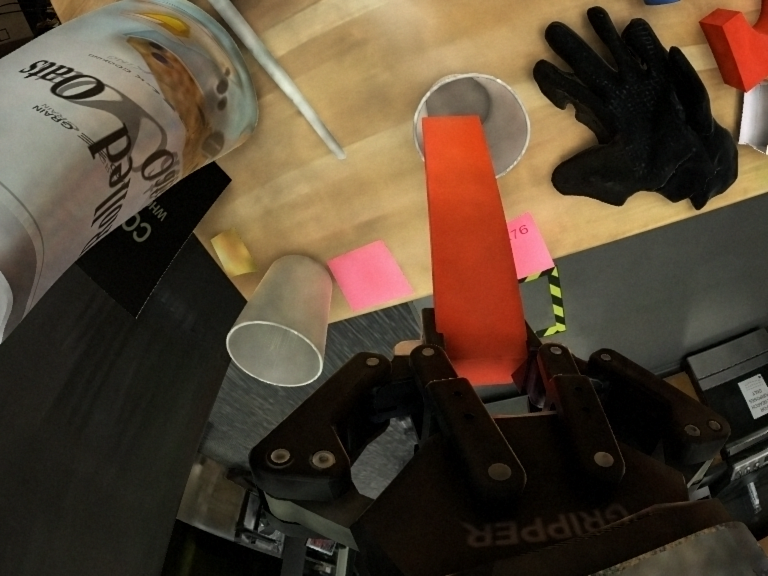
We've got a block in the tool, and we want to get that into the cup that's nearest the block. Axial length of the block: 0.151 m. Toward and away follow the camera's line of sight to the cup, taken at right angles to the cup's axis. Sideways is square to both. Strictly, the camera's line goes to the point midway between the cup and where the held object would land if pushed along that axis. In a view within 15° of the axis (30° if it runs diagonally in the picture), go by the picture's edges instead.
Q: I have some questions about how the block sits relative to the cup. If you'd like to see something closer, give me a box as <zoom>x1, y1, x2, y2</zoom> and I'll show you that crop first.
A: <zoom>310, 60, 670, 420</zoom>
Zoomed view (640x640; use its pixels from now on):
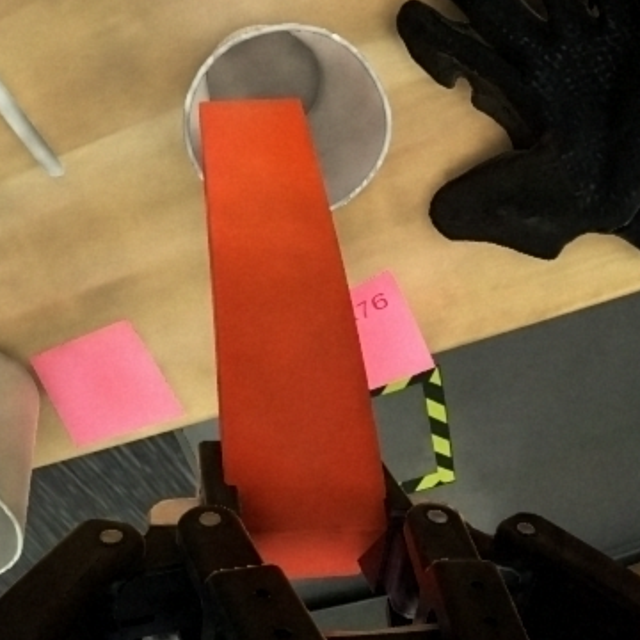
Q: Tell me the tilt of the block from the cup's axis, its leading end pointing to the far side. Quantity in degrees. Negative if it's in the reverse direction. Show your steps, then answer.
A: Leading end at [249, 140]
50 mm back along its center line: [265, 237]
If it were straight, that would be at [264, 189]
The difference has a component of 49.2 px to the far side
At about 3.02 px/mm, that's 49.2 / 3.02 = 16.3 mm
Its rear end leans asin(16.3 / 50) = 19° that way, so its leading end points to the near side
So: -19
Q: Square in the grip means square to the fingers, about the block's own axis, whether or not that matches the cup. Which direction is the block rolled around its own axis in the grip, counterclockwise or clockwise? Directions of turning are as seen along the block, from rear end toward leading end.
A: Counterclockwise
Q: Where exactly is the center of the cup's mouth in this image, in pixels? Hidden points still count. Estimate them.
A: [289, 127]
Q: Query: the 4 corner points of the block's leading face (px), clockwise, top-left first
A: [198, 101], [300, 97], [295, 176], [203, 180]
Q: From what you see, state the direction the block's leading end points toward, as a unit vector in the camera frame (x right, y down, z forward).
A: [0.02, -0.87, 0.50]
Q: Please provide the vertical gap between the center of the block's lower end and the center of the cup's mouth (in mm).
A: 8.3 mm
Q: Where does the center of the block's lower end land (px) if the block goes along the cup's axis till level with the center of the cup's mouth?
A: [247, 133]
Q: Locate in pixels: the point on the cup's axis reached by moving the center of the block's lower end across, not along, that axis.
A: [293, 134]
